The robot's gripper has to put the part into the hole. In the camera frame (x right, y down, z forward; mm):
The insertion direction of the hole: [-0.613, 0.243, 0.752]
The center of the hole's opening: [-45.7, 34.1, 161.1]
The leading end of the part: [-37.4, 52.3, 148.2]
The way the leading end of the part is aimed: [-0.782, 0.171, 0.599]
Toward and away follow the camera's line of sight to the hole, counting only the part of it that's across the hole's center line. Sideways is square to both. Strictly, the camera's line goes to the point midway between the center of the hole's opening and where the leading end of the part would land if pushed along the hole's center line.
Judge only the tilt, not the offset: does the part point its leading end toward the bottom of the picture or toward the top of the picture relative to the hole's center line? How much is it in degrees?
Up, 2.6 degrees
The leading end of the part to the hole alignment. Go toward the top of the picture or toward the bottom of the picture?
Up
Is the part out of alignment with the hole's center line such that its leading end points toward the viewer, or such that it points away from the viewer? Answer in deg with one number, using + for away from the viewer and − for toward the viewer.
-13.5
